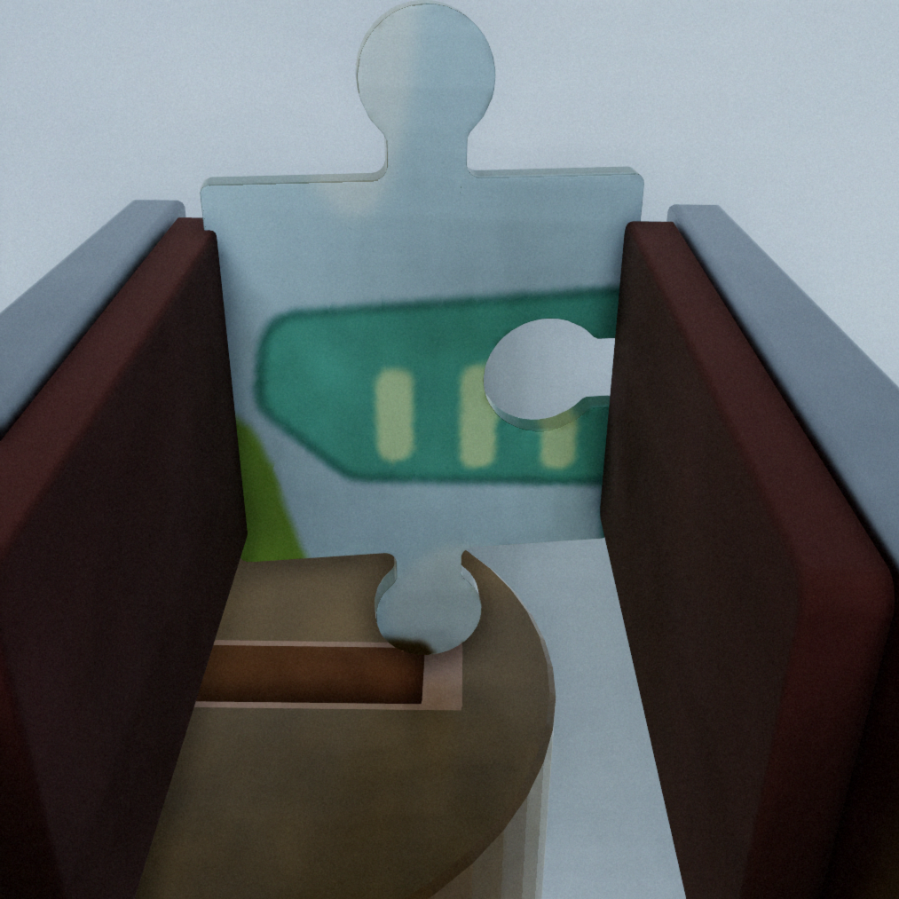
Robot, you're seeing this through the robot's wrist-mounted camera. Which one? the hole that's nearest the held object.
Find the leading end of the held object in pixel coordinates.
(427, 647)
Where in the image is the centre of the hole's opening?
(221, 672)
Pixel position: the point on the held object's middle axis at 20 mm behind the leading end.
(426, 432)
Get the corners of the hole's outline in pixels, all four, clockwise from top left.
(35, 642), (425, 647), (421, 704), (5, 699)
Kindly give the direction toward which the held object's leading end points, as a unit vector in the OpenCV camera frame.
[-0.01, 0.87, 0.49]
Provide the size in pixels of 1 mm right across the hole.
12.4
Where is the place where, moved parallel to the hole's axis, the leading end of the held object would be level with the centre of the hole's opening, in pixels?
(428, 670)
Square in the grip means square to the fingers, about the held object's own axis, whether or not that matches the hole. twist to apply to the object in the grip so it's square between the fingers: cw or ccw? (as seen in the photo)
cw
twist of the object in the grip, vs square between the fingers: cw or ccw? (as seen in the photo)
ccw
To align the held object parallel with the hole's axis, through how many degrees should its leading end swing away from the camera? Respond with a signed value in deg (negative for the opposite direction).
0.2
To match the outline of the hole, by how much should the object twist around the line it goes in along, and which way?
Clockwise, 8.2°.
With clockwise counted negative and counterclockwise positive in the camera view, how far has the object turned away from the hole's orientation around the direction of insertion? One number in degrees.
+8.2°
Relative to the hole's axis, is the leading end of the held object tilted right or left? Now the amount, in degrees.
0.3° left
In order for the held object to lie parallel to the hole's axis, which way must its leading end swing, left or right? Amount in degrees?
0.3° right
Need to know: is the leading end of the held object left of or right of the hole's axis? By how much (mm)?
16.9 mm right
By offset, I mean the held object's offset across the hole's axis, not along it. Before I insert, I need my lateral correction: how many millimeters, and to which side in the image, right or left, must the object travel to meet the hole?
16.9 mm, left
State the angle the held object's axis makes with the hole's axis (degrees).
0.3
